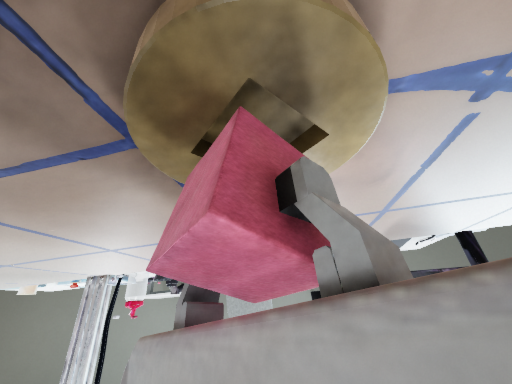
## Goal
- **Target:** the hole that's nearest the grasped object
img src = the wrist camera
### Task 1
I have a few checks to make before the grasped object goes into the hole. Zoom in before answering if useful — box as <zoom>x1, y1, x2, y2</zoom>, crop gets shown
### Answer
<zoom>80, 30, 390, 340</zoom>
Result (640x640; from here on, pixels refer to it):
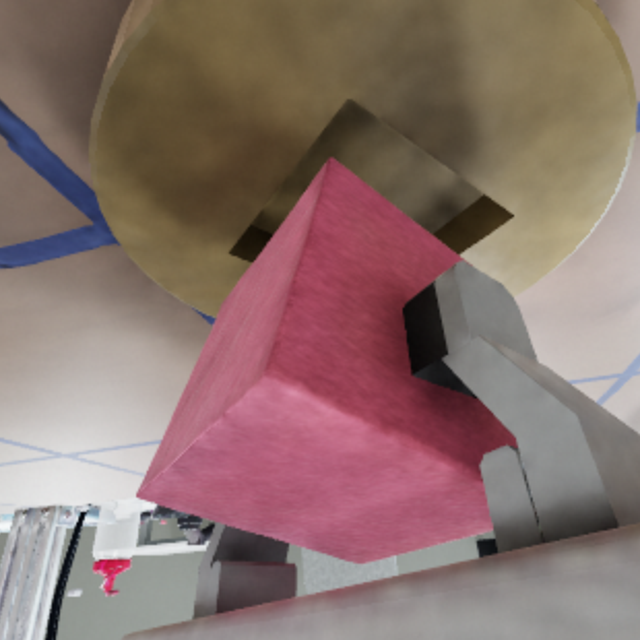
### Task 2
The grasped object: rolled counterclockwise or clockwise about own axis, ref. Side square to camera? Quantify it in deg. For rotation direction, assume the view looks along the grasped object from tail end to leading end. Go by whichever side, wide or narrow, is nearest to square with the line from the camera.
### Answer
clockwise, 32°
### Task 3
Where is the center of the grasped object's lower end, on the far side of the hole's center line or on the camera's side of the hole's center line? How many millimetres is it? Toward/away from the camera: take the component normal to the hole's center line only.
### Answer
far side, 2.9 mm
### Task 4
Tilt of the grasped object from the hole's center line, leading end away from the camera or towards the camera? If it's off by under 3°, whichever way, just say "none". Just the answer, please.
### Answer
away
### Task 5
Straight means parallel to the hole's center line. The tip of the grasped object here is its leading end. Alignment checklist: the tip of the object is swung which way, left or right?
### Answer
right
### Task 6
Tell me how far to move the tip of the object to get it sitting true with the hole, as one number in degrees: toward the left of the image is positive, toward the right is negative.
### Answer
8°
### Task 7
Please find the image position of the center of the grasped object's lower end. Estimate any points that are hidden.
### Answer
(357, 297)
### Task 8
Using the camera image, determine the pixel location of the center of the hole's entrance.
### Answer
(368, 235)
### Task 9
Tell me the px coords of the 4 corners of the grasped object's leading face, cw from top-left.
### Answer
(331, 154), (511, 291), (374, 384), (219, 303)
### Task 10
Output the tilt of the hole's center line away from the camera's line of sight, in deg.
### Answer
50°
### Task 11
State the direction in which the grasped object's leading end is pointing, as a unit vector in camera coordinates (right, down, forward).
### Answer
[0.08, -0.74, 0.67]
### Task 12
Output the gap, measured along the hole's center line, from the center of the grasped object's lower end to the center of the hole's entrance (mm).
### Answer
19.4 mm
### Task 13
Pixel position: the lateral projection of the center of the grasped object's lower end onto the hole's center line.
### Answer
(374, 290)
